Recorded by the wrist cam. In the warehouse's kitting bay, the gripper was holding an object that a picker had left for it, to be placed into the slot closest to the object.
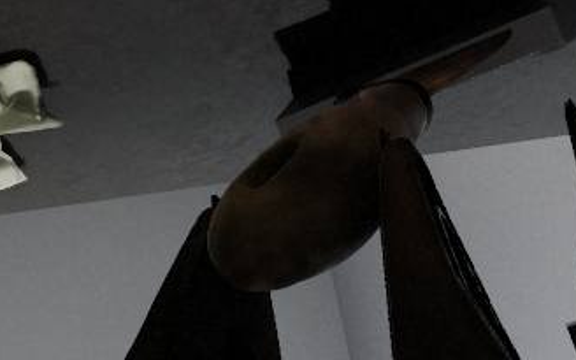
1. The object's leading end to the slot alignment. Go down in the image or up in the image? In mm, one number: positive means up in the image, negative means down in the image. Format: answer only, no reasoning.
0.4

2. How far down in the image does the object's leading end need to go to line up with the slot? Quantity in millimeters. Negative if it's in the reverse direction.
-0.4

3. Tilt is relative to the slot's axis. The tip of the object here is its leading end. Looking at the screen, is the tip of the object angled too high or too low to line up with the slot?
Too low

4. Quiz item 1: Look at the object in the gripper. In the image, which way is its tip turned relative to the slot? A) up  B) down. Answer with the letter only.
B

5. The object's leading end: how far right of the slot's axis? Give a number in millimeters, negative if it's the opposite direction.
0.5

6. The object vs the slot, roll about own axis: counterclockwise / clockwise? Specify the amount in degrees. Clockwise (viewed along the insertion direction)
2 degrees counterclockwise

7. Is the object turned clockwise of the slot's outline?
No.

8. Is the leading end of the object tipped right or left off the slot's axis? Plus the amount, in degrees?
5 degrees right

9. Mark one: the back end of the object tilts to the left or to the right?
left
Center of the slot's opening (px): (421, 67)
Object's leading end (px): (422, 70)
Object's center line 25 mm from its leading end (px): (415, 79)

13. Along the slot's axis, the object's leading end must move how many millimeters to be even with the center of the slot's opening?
Hard to tell from nearly end-on: probably 0 to 26 mm. A look from the side would settle it.
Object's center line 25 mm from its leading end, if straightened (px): (422, 83)
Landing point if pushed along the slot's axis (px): (422, 68)
